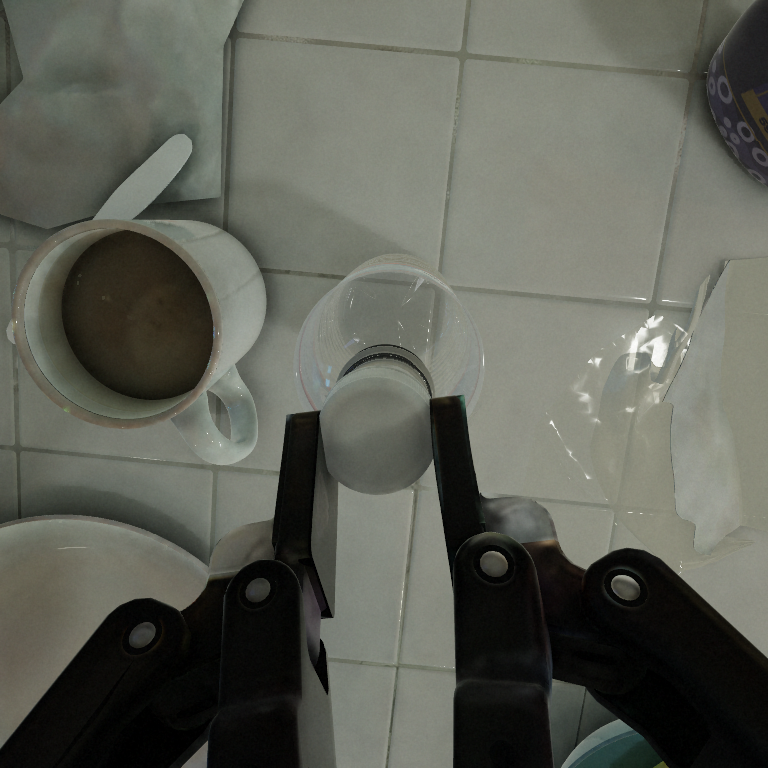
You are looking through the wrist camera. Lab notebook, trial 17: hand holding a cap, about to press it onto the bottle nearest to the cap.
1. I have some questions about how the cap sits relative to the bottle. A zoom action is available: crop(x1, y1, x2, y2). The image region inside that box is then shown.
crop(240, 290, 510, 560)
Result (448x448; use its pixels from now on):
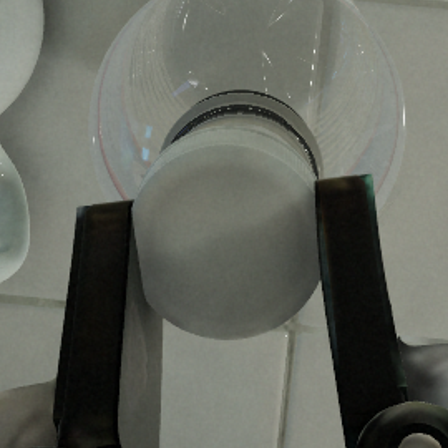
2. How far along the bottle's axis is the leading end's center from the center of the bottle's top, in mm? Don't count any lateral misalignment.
Unclear when looking along the axis: probably 17 to 36 mm. A look from the side would help.
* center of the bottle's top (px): (238, 191)
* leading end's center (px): (230, 220)
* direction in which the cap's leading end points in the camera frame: [0.03, -0.19, 0.98]
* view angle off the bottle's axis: 14.7°
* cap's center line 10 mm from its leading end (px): (227, 240)
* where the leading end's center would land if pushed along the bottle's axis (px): (237, 172)
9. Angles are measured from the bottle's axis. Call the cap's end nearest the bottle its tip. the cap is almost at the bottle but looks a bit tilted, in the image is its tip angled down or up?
its tip is angled down.
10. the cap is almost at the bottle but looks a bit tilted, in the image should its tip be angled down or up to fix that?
its tip should be angled up.
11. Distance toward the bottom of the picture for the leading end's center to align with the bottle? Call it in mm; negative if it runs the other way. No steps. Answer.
+3.1
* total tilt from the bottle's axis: 1.9°
